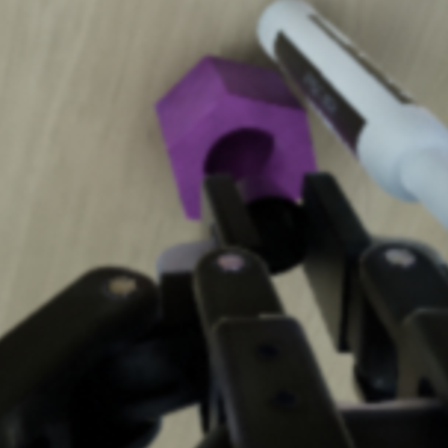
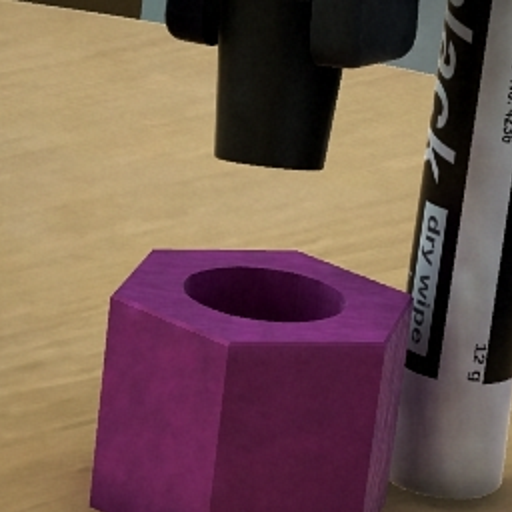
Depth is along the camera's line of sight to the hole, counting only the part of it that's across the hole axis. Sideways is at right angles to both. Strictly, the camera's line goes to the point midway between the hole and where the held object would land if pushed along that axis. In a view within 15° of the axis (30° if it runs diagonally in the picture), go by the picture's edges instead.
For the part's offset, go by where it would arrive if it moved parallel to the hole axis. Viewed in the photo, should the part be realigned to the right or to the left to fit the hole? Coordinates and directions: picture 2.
Right

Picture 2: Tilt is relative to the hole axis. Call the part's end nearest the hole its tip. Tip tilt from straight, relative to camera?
12.7° toward the camera.
